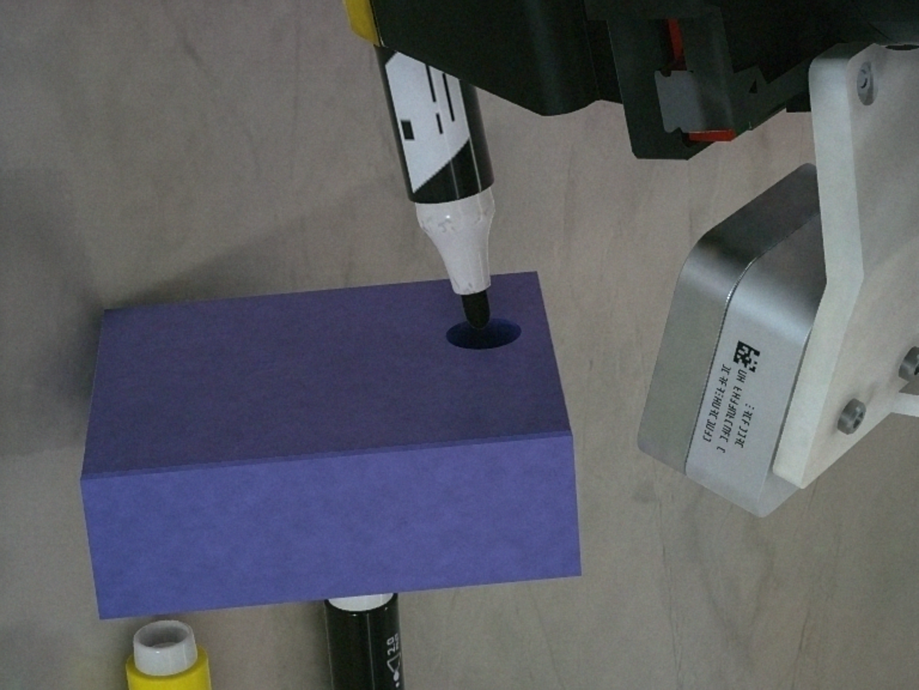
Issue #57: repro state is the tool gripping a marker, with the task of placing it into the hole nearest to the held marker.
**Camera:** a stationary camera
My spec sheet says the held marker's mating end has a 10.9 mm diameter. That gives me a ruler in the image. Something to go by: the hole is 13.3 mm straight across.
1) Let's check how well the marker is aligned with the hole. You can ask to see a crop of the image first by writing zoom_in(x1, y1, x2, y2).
zoom_in(340, 100, 620, 380)
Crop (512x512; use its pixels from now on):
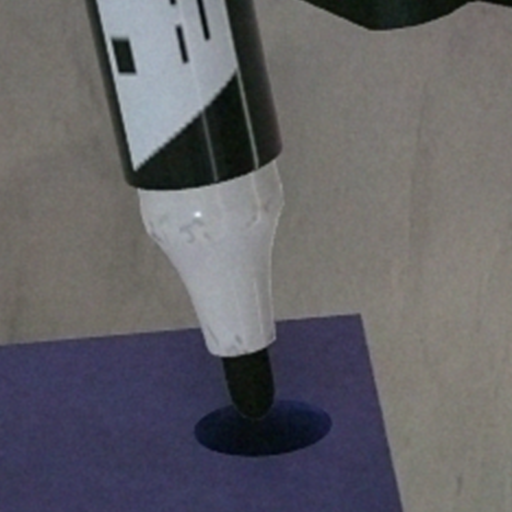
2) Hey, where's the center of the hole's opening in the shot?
[262, 427]
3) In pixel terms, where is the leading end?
[258, 419]
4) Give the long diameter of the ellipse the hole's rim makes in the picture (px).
139
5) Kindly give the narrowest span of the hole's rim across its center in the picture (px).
57
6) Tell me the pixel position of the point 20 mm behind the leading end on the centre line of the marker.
[216, 222]
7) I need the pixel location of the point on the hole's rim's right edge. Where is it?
[332, 422]
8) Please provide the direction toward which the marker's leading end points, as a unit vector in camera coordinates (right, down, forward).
[0.20, 0.92, 0.34]
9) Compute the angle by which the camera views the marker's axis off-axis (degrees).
70
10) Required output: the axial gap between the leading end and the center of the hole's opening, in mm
0.9
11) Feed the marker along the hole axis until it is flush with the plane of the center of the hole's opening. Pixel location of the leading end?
[258, 428]
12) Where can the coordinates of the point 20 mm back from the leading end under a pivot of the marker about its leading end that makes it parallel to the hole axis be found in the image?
[243, 224]
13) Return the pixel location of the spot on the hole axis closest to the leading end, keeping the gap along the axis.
[262, 418]
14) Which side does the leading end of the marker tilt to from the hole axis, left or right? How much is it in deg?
7° right
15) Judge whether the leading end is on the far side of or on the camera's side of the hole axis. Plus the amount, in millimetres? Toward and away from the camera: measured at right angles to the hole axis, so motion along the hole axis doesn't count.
0.1 mm to the camera's side
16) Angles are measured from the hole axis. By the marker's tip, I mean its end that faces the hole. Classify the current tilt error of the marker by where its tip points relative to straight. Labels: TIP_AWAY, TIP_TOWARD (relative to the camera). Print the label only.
TIP_TOWARD
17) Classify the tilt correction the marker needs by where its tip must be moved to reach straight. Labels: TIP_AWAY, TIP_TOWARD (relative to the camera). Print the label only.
TIP_AWAY
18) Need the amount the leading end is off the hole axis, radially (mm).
0.4
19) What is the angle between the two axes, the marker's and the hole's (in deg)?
8
